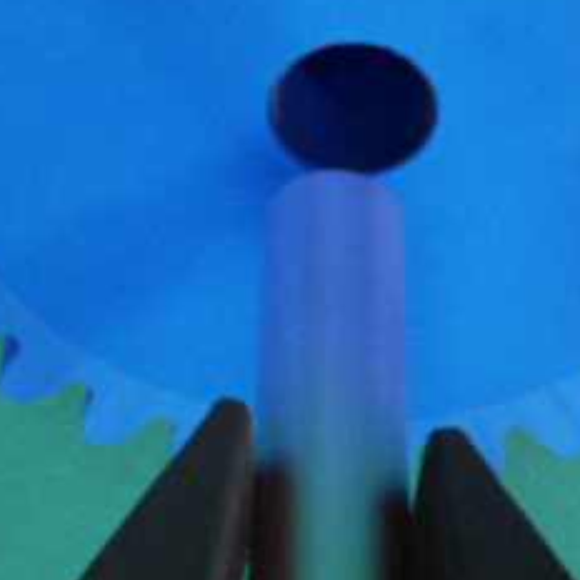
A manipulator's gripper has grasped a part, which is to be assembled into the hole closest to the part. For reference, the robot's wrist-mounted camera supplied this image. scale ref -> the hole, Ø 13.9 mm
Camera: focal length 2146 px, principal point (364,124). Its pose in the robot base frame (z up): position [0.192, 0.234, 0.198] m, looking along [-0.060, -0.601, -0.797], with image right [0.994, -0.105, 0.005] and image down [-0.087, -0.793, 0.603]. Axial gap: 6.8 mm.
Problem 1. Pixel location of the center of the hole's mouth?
(352,111)
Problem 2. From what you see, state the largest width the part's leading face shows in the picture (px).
139 px
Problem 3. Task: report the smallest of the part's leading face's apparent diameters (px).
99 px
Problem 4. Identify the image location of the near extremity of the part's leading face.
(332,166)
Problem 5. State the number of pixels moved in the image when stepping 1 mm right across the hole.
11.4
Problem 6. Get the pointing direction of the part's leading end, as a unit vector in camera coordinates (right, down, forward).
[-0.01, -0.66, 0.75]
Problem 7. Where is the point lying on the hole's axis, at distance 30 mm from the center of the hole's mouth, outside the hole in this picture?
(352,346)
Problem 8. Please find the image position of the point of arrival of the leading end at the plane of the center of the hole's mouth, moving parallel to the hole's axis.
(333,168)
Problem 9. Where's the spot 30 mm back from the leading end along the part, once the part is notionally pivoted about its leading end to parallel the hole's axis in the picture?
(329,470)
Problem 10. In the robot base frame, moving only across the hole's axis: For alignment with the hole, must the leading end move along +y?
yes
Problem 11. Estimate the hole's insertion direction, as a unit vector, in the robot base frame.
[0.00, 0.00, -1.00]
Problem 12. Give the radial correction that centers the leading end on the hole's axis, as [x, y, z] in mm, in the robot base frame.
[2.4, 6.2, 0.0]
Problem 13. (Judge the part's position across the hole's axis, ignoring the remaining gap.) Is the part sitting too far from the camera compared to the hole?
Yes
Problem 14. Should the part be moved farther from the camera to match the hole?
No
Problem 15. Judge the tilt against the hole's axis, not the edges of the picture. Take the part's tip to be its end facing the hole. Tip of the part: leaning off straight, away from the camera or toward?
Toward
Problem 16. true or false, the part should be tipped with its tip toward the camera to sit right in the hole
false
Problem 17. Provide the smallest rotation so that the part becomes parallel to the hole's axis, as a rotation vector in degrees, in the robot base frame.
[-4, 0, 0]
